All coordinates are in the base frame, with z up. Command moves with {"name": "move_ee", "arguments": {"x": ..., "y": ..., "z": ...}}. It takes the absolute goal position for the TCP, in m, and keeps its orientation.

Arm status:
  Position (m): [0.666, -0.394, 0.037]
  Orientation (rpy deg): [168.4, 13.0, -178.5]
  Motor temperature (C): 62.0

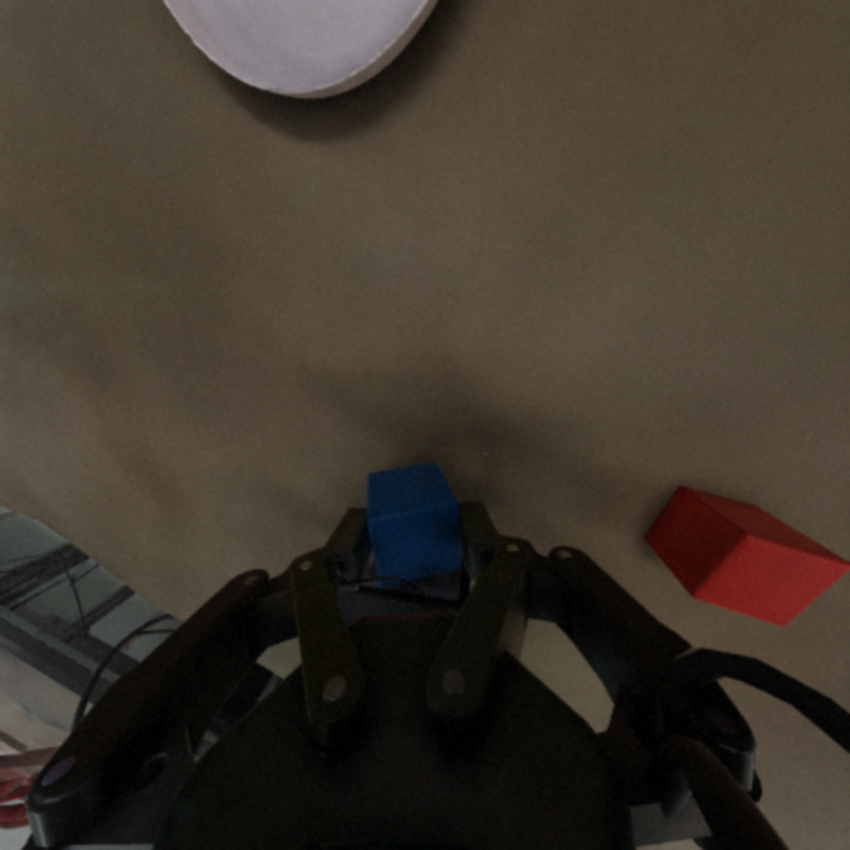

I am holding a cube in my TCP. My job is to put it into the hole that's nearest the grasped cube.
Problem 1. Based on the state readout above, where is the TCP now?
[0.666, -0.394, 0.037]
